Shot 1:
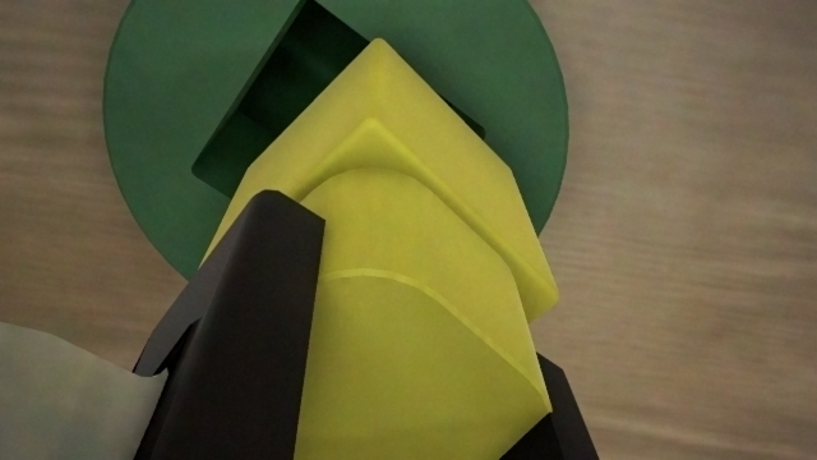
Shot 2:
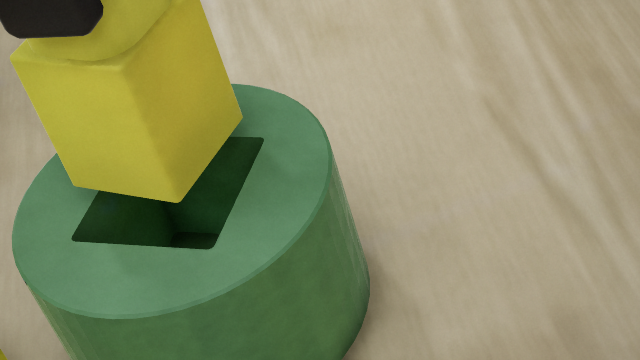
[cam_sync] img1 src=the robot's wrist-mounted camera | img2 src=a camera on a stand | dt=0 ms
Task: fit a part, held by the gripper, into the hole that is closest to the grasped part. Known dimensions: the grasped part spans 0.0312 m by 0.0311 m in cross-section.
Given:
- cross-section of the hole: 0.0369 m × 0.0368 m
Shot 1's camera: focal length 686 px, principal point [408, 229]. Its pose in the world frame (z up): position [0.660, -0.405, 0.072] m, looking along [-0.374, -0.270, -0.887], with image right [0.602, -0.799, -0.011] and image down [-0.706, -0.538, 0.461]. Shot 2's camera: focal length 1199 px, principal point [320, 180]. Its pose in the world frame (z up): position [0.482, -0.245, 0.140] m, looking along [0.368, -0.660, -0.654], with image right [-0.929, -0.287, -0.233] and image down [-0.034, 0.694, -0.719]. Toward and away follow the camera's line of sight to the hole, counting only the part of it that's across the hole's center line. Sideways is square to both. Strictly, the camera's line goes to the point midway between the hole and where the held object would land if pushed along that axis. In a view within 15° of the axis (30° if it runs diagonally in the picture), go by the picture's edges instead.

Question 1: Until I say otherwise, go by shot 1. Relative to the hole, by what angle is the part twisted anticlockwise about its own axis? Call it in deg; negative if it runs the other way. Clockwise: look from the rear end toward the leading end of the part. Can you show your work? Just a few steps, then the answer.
Across its leading end, its midline runs from [308, 105] to [444, 231]
Matched to the hole, that would run from [299, 116] to [454, 222]
So it's rolled about 9° clockwise
Answer: -9
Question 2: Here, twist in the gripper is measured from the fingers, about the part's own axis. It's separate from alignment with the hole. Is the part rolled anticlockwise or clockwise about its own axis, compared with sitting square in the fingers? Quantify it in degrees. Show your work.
Across its leading end, its midline runs from [308, 105] to [444, 231]
Square in the fingers, that would run from [299, 116] to [454, 222]
So it's rolled about 9° clockwise
Answer: 9° clockwise
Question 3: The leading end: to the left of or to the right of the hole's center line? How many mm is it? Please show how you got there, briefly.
Leading end at [379, 171], hole at [336, 152]
Gap along the axis ≈ 5.5 mm
Pushed straight in, it lands at [381, 159]
Its miss has a component of 45.4 px to the right
Scale that way ≈ 5.92 px/mm
Offset = 45.4 / 5.92 = 7.7 mm
Answer: 7.7 mm right
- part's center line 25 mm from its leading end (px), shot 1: [376, 246]
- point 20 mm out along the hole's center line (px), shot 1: [321, 202]
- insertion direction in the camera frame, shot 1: [0.01, -0.46, 0.89]
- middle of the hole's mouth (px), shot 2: [169, 188]
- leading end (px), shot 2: [158, 151]
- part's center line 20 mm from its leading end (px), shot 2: [130, 84]
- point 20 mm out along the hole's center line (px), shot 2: [141, 124]
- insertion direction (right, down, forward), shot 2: [0.23, 0.72, 0.65]
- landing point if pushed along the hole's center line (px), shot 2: [166, 168]
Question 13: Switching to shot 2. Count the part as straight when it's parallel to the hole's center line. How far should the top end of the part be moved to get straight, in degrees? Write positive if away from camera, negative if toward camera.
-2°
